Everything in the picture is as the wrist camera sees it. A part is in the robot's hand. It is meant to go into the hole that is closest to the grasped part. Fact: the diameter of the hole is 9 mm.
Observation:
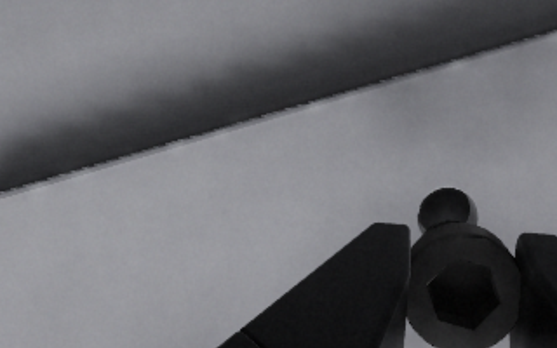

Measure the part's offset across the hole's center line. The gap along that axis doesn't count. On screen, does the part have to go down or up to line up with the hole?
Up
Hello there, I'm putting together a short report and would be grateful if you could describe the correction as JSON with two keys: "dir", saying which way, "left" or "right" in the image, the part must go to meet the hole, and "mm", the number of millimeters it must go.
{"dir": "right", "mm": 1.0}
